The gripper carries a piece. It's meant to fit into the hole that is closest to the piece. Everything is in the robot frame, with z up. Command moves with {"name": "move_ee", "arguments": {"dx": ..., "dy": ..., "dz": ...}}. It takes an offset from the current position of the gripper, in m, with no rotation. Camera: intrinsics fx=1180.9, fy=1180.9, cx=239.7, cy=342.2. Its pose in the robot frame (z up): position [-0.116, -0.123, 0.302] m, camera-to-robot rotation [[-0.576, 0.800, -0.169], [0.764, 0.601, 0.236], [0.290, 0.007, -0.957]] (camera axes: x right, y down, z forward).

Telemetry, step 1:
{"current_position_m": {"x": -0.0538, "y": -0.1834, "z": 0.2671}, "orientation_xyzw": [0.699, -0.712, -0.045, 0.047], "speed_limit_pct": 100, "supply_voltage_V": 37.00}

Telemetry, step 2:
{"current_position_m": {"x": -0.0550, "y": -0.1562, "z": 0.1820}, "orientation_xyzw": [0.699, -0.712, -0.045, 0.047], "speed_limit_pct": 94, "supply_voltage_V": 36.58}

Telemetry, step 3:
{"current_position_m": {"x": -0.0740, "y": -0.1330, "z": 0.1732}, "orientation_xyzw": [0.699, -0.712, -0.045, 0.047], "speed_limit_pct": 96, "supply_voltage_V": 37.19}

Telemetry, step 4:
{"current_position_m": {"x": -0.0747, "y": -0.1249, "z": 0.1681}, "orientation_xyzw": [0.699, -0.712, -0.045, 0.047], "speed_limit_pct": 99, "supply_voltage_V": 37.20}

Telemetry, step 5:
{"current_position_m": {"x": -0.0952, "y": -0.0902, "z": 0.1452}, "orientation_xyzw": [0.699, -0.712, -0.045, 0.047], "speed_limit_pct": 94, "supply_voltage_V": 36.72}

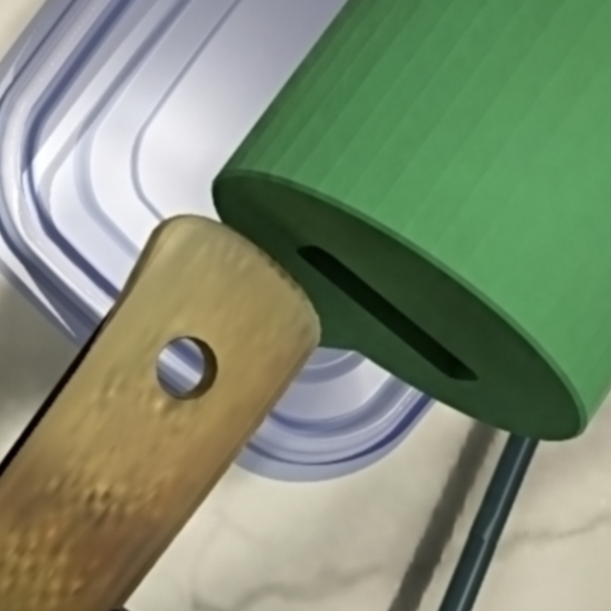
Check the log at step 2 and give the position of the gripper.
{"x": -0.0550, "y": -0.1562, "z": 0.1820}
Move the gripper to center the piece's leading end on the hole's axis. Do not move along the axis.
{"name": "move_ee", "arguments": {"dx": 0.0000, "dy": 0.0191, "dz": 0.0020}}
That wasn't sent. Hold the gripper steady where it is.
{"name": "move_ee", "arguments": {"dx": 0.0000, "dy": 0.0000, "dz": 0.0000}}
